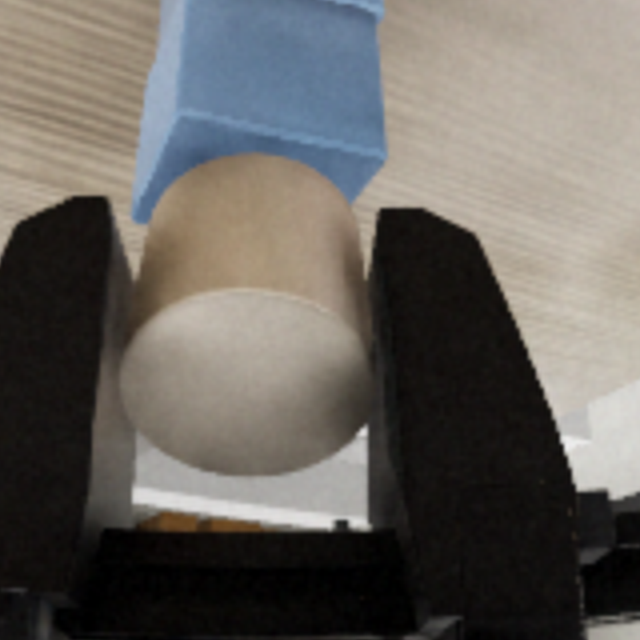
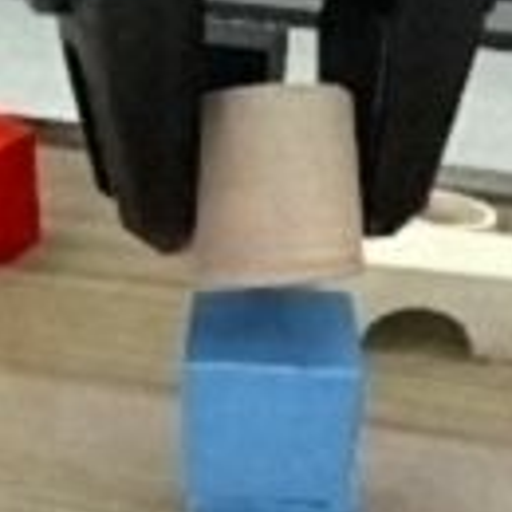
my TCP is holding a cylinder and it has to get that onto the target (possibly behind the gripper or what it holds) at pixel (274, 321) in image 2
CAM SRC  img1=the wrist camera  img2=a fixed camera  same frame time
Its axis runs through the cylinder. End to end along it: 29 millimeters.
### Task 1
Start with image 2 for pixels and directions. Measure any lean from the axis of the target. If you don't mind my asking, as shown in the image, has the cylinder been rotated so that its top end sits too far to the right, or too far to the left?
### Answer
Its top end sits 10° too far to the left.
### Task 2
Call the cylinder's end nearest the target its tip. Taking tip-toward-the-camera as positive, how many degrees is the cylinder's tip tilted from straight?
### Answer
25 degrees
